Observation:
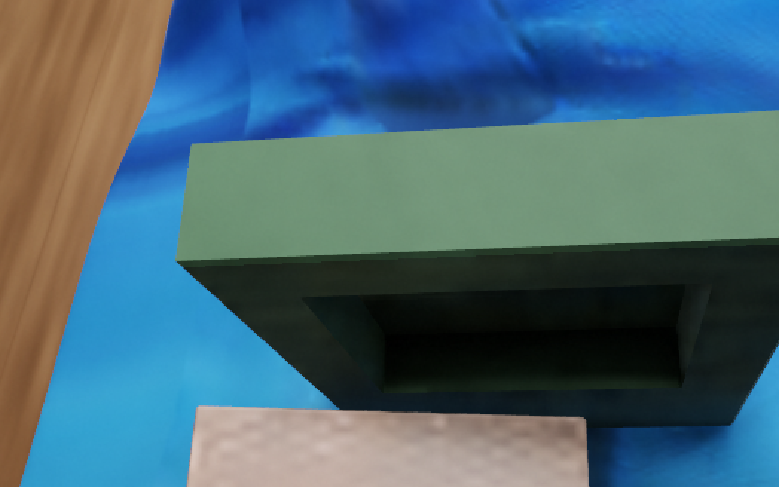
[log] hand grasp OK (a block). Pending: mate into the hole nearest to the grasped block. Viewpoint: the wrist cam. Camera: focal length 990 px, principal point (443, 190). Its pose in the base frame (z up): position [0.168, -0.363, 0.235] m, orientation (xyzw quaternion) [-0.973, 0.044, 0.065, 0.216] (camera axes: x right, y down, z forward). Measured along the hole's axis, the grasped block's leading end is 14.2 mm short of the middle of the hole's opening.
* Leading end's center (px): (390, 445)
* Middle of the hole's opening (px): (516, 348)
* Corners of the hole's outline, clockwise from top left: (298, 296), (713, 283), (681, 387), (382, 393)
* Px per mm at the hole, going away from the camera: 1.6
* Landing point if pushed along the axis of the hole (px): (393, 366)

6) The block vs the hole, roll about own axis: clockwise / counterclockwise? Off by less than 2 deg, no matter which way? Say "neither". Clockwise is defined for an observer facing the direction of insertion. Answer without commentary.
Clockwise

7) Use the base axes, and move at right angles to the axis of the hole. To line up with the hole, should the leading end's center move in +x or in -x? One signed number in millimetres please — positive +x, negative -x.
23

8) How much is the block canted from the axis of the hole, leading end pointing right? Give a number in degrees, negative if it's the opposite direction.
0

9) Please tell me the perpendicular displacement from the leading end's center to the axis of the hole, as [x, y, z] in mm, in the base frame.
[23.2, -1.7, 9.6]

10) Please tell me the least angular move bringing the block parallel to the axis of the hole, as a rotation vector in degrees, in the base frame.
[0, 0, 0]

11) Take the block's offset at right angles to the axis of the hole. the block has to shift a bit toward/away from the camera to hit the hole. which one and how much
toward, 13 mm

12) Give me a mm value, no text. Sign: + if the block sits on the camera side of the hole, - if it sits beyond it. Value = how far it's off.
-13

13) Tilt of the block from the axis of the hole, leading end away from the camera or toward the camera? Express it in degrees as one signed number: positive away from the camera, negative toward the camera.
0

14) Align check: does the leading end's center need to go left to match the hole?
No

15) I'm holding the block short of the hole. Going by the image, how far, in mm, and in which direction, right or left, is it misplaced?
22 mm, left
